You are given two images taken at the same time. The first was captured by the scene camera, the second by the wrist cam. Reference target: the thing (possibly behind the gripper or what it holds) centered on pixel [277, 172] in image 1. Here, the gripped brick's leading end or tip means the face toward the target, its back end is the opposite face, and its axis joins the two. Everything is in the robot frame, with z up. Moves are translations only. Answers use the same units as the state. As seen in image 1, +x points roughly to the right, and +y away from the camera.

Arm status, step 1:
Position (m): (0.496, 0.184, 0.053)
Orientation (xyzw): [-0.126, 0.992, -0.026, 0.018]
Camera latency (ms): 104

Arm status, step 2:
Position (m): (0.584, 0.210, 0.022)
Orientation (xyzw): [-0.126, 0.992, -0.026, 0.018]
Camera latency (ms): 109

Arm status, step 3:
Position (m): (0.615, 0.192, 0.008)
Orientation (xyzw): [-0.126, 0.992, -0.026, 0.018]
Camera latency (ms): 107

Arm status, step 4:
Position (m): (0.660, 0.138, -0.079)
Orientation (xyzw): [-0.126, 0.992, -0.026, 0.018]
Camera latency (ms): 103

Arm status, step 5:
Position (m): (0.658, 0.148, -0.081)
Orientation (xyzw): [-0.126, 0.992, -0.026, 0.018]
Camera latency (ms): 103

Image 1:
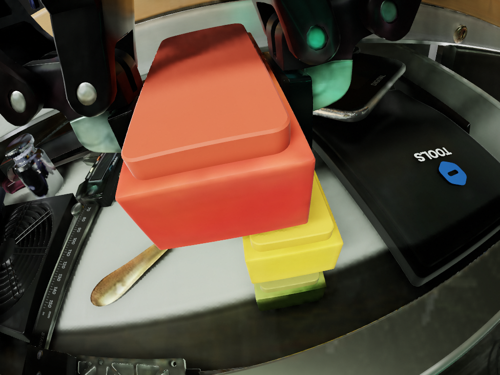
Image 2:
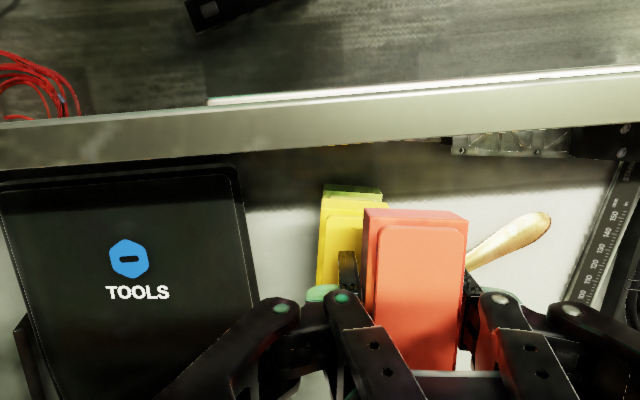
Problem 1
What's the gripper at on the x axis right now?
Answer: 0.658 m
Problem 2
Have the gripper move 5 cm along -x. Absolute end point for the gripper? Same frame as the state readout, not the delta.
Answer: (0.608, 0.148, -0.081)
